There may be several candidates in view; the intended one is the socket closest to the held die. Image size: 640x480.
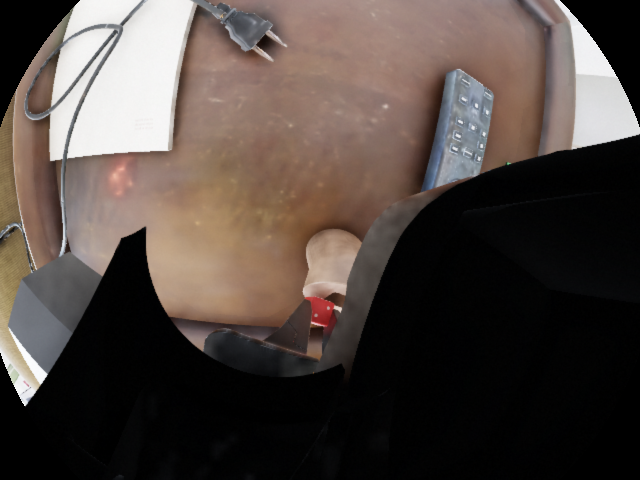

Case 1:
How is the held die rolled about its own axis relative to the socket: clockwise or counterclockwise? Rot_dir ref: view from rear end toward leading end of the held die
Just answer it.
clockwise

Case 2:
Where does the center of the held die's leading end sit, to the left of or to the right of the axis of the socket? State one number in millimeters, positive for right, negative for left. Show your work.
Leading end at (319, 299), socket at (342, 301)
Gap along the axis ≈ 1.7 mm
Pushed straight in, it lands at (320, 297)
Its miss has a component of 22.3 px left
Scale that way ≈ 1.74 px/mm
Offset = 22.3 / 1.74 = 12.8 mm
So: -12.8

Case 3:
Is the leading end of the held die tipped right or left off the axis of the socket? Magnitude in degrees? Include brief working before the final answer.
Leading end at (319, 299)
10 mm back along its center line: (315, 316)
If it were straight, that would be at (315, 315)
The difference has a component of 0.8 px left
At about 1.79 px/mm, that's 0.8 / 1.79 = 0.4 mm
Its rear end leans asin(0.4 / 10) = 2° that way, so its leading end points right
So: 2 degrees right

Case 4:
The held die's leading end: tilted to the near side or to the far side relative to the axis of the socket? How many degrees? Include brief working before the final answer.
If it were straight, the held die would be seen about 70° from end-on
It's seen about 81° from end-on
Its rear end leans 81 - 70 = 11° to the far side, so its leading end points to the near side
So: 11 degrees to the near side

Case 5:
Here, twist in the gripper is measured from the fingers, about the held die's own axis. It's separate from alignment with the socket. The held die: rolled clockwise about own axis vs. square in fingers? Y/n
yes
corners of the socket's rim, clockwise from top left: (321, 300), (334, 291), (365, 302), (349, 310)
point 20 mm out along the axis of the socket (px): (335, 334)
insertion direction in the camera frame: [0.23, -0.79, 0.57]
